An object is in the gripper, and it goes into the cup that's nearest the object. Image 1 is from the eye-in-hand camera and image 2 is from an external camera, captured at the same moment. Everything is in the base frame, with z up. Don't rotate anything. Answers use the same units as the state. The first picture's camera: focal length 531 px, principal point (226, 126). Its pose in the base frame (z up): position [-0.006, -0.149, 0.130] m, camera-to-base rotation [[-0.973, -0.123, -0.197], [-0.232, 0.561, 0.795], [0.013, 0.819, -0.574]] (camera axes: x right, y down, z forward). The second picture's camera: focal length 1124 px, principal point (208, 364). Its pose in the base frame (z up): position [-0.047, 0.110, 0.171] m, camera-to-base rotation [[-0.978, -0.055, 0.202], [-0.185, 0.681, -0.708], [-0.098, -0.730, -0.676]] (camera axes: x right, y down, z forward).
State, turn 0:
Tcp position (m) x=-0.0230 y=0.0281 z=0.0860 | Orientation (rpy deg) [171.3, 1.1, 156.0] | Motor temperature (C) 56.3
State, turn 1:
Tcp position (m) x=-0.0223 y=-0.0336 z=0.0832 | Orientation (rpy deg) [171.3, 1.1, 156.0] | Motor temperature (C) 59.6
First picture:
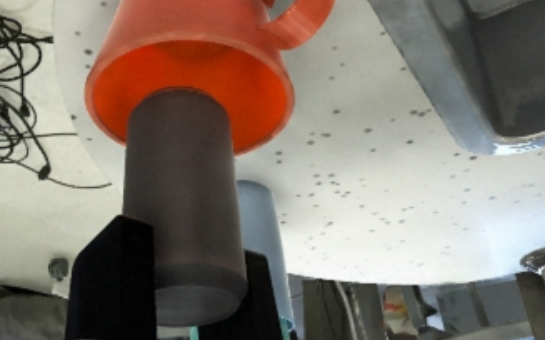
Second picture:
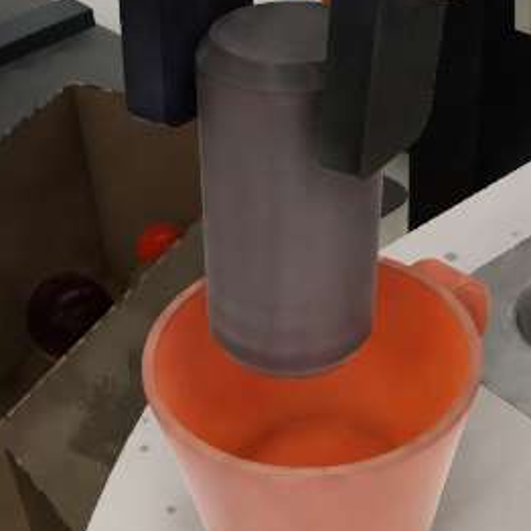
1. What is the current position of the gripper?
x=-0.0223 y=-0.0336 z=0.0832
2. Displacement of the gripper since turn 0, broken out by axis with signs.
x=0.0007 y=-0.0617 z=-0.0028
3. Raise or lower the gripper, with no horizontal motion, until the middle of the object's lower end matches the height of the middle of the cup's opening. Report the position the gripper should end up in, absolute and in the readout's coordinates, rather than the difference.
x=-0.0223 y=-0.0336 z=0.0804
